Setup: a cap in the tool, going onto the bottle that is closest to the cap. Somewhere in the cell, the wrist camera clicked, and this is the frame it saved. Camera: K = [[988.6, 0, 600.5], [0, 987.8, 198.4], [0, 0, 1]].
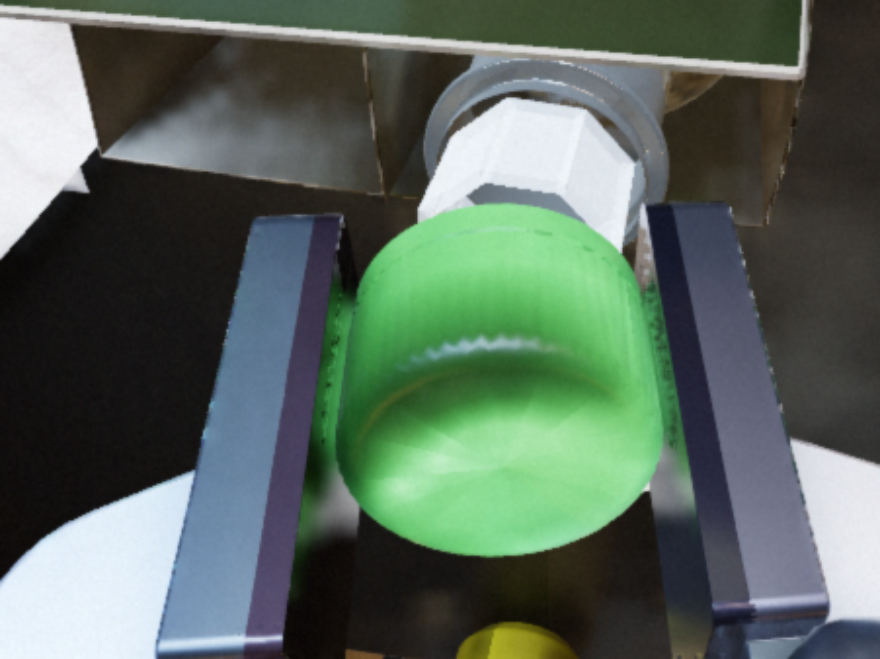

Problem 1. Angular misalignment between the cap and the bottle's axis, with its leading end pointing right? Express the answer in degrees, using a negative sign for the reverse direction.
-12

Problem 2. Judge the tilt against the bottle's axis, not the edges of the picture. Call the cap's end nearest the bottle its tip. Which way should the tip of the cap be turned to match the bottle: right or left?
Right

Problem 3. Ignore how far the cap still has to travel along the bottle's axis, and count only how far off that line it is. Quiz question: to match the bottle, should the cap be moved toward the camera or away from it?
Toward it

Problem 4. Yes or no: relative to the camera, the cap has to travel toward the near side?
Yes
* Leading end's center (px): (500, 316)
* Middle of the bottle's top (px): (517, 258)
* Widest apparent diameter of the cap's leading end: 286 px
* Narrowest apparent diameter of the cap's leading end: 211 px
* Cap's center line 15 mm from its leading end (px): (502, 447)
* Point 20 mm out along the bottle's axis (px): (467, 418)
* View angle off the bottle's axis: 41°
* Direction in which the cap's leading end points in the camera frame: [-0.09, -0.58, 0.81]
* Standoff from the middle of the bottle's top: 6.5 mm
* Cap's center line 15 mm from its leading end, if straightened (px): (460, 446)
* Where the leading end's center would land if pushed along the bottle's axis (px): (514, 271)
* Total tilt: 13°
